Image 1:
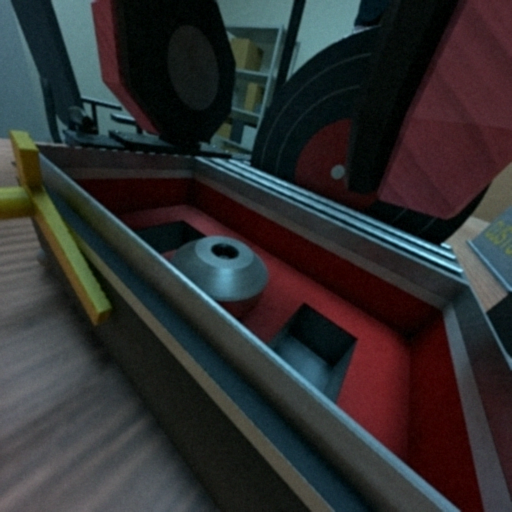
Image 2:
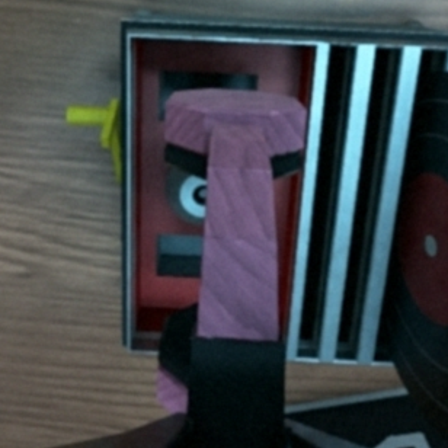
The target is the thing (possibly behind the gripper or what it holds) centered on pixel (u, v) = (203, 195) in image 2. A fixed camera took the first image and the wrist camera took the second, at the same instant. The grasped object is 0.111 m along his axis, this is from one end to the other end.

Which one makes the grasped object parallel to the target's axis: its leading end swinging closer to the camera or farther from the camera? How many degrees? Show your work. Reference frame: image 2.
If it were straight, the grasped object would be seen about 29° from end-on
It's seen about 24° from end-on
Its back end leans 29 - 24 = 5° closer to the camera, so its leading end points farther from the camera
=> 5° closer
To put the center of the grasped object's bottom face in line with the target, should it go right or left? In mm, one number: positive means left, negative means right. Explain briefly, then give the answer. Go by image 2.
Leading end at (226,224), target at (203,195)
Gap along the axis ≈ 32.2 mm
Pushed straight on, it lands at (225,190)
Its miss has a component of 21.3 px right
Scale that way ≈ 2.15 px/mm
Offset = 21.3 / 2.15 = 9.9 mm
=> 9.9
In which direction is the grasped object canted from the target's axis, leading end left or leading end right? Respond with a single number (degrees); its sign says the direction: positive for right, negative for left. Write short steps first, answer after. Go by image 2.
Leading end at (226,224)
50 mm back along its center line: (227,295)
If it were straight, that would be at (228,308)
The difference has a component of 1.8 px left
At about 3.42 px/mm, that's 1.8 / 3.42 = 0.5 mm
Its back end leans asin(0.5 / 50) = 1° that way, so its leading end points right
=> 1
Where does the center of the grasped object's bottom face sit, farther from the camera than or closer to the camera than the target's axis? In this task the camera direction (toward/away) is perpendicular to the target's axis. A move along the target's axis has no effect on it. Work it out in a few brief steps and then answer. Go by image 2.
Image 2: leading end at (226,224), target at (203,195)
Image 1: leading end at (255,159), target at (225,251)
Let g be the gap along the axis, d the offset away from image 2's camera, and s the offset to the right in image 2
s ≈ 9.9 mm
In image 2 it looks 10.5 mm out along the axis: 0.43 g + 0.9 d - 0.05 s = 10.5
In image 1 it looks 32.4 mm out along the axis: 0.85 g - 0.32 d + 0.43 s = 32.4
Solving: g = 32.0 mm, d = -3.1 mm
=> closer
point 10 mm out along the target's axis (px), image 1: (230,227)
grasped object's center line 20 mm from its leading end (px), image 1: (268,84)
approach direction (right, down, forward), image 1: [-0.25, 0.81, 0.52]
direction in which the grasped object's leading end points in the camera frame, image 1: [-0.19, 0.85, 0.50]
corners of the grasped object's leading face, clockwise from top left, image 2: (205,88), (261,91), (244,347), (193,344)
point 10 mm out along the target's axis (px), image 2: (203,205)
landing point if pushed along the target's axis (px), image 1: (235,240)
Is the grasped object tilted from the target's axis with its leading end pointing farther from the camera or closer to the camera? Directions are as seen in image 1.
closer
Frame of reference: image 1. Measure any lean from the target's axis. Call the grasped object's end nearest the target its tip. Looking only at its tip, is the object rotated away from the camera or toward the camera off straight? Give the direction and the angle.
Toward the camera, 2°
